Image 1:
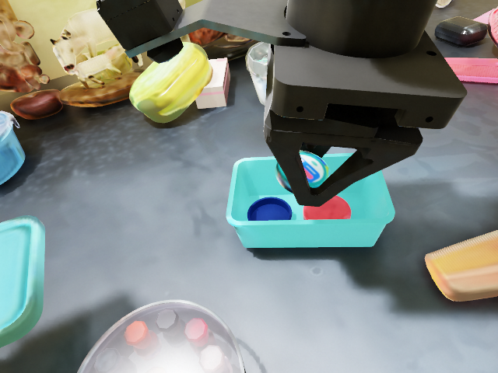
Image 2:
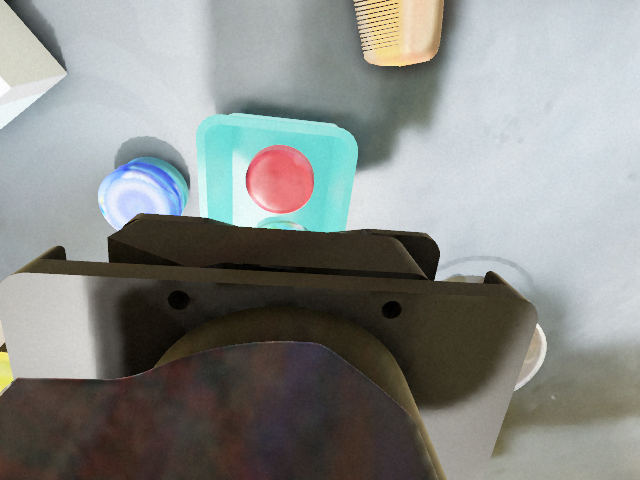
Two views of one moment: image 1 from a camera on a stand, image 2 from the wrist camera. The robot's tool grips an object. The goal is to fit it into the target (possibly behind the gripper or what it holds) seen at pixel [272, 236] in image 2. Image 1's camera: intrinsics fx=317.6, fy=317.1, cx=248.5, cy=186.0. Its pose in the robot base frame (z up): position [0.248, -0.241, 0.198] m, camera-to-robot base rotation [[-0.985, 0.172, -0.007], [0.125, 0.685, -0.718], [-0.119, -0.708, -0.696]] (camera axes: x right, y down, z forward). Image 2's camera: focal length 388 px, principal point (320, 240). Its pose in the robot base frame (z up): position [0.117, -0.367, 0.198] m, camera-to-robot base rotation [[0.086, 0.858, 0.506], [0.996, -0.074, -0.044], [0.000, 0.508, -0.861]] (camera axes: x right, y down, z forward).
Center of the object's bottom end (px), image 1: (302, 175)
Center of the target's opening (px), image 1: (305, 186)
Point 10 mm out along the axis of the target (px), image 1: (305, 175)
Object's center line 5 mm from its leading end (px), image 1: (304, 170)
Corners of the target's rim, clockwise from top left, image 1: (238, 161), (371, 155), (391, 218), (229, 221)
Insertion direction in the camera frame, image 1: [0.12, 0.71, 0.70]
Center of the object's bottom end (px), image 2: (281, 260)
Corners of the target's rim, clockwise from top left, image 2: (203, 122), (352, 138), (324, 321), (211, 311)
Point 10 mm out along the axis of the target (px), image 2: (270, 247)
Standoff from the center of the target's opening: 15.9 mm
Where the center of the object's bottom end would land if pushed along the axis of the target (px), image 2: (284, 241)
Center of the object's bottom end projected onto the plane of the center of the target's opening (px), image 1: (302, 192)
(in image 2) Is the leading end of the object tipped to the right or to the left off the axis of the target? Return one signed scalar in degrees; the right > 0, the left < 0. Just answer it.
-2
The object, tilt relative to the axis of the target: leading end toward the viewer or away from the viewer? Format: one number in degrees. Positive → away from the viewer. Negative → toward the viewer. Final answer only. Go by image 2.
16
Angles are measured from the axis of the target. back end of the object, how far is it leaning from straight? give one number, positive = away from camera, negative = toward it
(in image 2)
-16°
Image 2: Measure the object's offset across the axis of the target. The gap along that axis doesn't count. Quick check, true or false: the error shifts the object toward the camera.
False
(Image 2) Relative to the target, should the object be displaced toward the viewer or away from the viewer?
Toward the viewer
